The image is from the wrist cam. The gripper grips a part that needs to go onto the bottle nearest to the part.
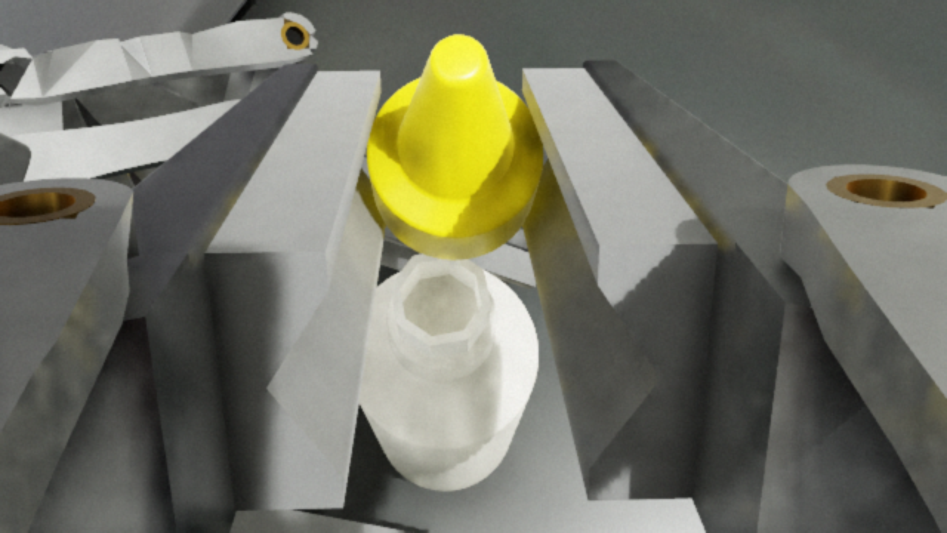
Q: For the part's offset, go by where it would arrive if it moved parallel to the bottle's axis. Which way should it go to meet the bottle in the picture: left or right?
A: Left
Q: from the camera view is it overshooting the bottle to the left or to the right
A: to the right
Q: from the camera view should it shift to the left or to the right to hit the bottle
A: to the left
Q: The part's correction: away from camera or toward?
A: Toward the camera.
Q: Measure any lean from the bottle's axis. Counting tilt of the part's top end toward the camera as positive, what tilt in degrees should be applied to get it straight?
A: -3°
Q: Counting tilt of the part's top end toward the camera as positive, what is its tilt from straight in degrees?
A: 3°
